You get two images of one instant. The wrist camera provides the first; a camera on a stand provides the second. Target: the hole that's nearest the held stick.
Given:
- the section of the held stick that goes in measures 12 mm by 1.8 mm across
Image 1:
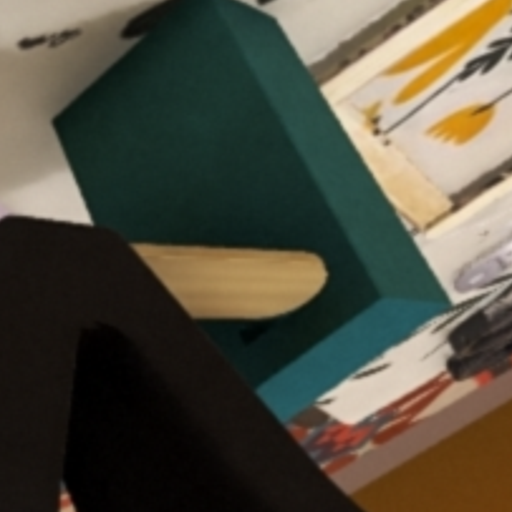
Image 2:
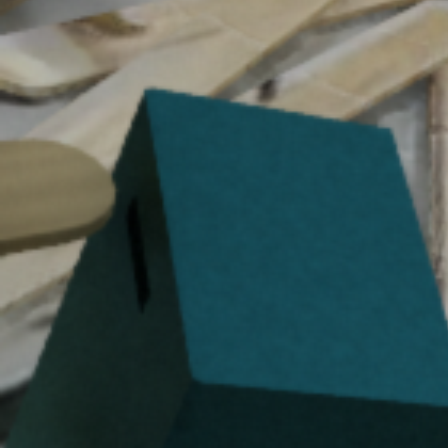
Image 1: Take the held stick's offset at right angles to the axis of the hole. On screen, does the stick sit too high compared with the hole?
Yes

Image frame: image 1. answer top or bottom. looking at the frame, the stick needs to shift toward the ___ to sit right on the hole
bottom

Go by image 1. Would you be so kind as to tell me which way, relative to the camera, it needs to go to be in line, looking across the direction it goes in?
Away from the camera

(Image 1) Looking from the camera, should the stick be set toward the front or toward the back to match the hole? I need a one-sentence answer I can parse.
It should be set toward the back.

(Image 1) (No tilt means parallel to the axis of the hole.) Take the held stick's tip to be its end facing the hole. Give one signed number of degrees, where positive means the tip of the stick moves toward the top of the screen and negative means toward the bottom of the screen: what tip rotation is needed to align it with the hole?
-3

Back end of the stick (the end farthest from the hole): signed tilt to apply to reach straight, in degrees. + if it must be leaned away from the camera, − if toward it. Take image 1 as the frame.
-20°

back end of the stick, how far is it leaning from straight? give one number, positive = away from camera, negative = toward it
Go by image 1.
+20°
